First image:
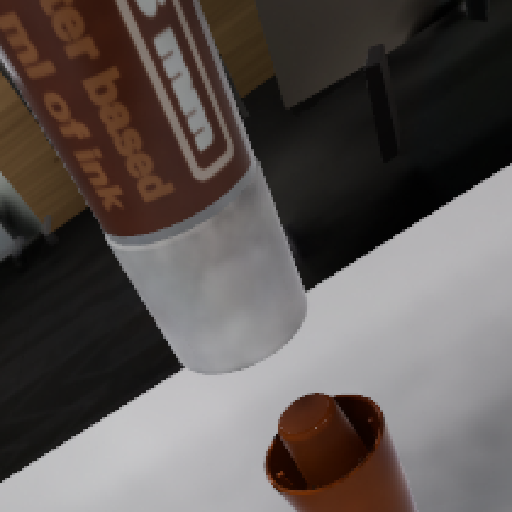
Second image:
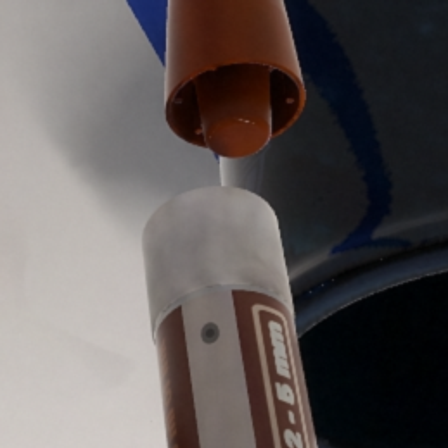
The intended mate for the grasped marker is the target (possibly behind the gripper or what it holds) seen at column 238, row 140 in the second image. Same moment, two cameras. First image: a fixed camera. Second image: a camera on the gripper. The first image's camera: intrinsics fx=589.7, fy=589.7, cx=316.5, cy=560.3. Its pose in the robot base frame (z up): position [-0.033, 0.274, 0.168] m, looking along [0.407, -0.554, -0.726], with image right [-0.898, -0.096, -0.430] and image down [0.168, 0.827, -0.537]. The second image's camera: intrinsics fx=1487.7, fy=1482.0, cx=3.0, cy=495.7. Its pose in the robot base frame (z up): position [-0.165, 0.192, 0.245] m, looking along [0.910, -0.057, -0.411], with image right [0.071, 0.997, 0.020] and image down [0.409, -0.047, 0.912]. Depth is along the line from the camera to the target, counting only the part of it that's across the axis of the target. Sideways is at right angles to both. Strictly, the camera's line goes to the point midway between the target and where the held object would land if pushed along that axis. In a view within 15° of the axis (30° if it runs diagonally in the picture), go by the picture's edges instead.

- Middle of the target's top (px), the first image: (303, 413)
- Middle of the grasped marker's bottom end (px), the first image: (241, 326)
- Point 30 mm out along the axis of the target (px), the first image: (166, 191)
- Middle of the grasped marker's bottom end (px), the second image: (208, 233)
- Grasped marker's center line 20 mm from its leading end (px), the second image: (227, 353)
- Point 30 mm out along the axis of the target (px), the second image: (258, 336)
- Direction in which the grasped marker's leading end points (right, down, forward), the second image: [-0.04, -0.84, 0.54]
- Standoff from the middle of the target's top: 12.0 mm
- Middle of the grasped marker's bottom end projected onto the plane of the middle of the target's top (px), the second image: (202, 158)
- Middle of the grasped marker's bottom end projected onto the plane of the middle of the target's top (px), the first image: (286, 397)
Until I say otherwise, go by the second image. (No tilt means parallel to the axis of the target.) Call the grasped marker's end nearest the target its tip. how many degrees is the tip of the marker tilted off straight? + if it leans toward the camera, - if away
-8°
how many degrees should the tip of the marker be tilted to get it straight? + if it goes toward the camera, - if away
+8°
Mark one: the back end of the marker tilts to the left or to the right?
right
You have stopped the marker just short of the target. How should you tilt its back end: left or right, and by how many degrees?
Left, 3°
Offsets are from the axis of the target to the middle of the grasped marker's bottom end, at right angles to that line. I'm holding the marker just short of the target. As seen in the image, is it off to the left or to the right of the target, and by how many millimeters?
To the left, 5.0 mm
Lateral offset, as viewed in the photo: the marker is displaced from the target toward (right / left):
Left
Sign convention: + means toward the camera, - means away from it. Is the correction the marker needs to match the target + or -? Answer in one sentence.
The correction is +.
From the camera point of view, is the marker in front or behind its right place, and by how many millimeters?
Behind, 2.8 mm
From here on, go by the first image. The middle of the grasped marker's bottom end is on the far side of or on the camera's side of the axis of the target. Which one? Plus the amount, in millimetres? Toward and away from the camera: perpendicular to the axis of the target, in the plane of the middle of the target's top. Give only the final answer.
5.6 mm to the far side
